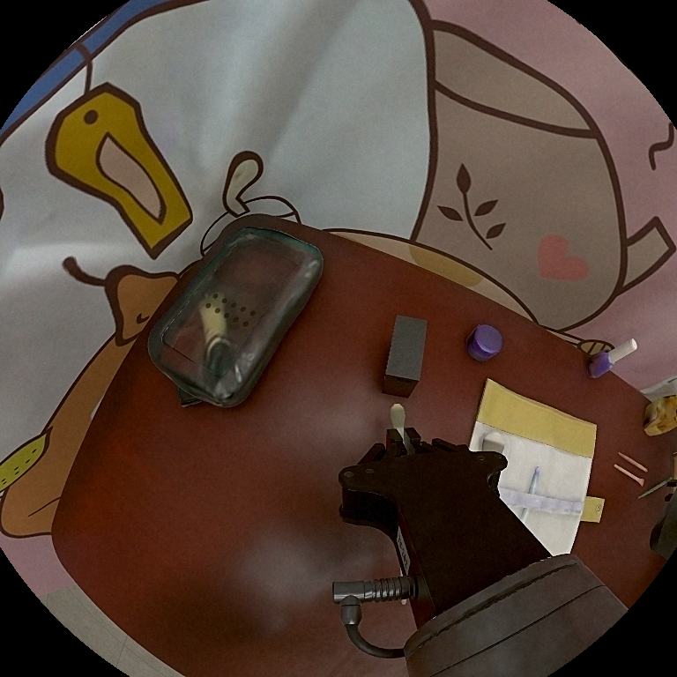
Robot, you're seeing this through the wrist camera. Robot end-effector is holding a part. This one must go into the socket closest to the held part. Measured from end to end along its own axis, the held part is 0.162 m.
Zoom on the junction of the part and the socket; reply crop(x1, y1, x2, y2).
crop(350, 360, 450, 460)
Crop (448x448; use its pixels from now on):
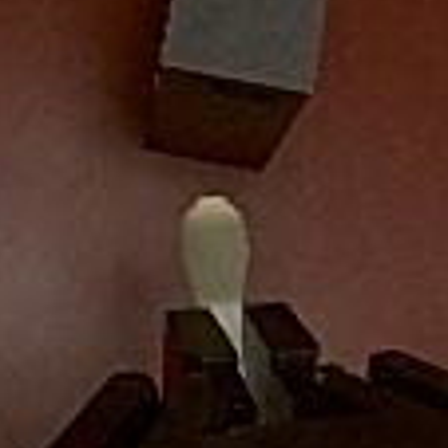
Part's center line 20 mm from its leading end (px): [220, 318]
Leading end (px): [210, 198]
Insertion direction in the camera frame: [0.25, -0.88, 0.40]
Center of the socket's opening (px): [243, 93]
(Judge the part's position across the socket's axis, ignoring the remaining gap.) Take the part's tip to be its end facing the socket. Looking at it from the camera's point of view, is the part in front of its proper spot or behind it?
front
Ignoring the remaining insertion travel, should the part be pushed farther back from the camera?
Yes.
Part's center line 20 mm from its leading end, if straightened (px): [186, 315]
